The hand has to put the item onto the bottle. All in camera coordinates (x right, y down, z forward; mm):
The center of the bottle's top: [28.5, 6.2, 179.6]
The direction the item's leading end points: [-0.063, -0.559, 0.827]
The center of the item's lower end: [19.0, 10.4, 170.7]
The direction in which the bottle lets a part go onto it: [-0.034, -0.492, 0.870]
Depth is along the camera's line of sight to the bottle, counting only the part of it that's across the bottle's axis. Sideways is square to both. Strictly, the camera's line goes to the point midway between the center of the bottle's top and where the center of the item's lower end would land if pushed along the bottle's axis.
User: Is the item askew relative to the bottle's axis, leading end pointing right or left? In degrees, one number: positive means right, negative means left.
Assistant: -0.3
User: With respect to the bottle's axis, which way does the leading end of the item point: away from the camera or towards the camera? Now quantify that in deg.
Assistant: towards, 4.9 degrees
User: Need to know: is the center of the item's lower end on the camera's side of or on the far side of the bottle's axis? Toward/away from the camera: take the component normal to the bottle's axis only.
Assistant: camera's side
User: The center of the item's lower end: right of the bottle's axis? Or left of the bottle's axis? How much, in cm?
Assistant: left, 0.9 cm
